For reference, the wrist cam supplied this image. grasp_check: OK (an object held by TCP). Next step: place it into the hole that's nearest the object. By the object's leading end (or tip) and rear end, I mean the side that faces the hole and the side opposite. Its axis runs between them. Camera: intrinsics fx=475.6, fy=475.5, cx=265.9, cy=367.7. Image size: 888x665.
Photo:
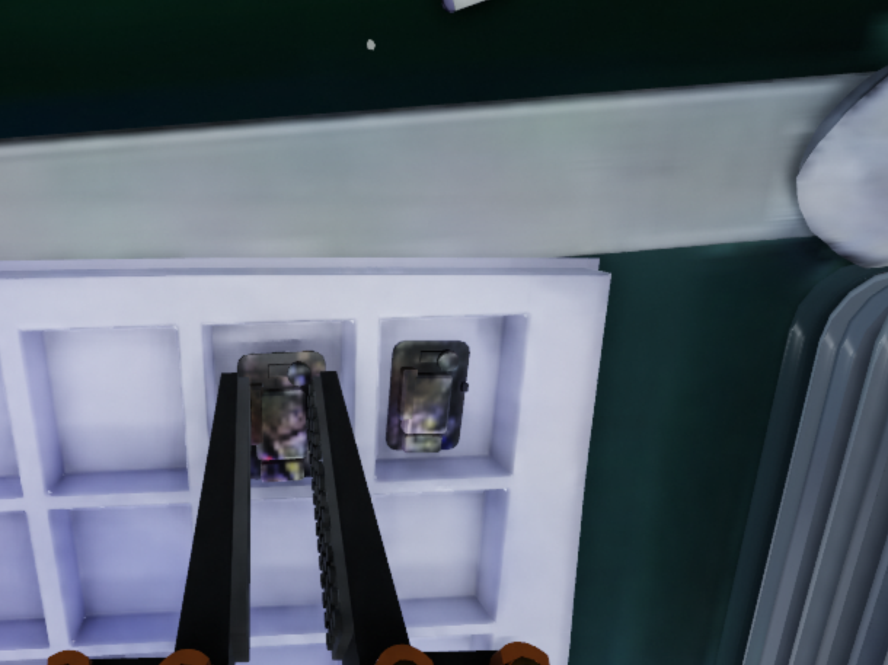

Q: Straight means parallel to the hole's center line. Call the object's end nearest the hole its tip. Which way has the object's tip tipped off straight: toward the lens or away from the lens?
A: Away from the lens, by 3°.
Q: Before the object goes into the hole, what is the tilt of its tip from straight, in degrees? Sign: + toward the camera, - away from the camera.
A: -3°
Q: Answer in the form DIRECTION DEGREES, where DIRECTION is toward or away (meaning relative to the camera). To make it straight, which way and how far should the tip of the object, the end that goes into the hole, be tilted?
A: toward 3
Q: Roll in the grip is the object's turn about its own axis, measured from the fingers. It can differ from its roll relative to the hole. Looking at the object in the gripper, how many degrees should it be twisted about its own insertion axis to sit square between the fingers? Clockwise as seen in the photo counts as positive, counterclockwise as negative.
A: 2°
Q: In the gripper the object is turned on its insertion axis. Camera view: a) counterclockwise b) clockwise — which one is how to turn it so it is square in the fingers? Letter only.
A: b
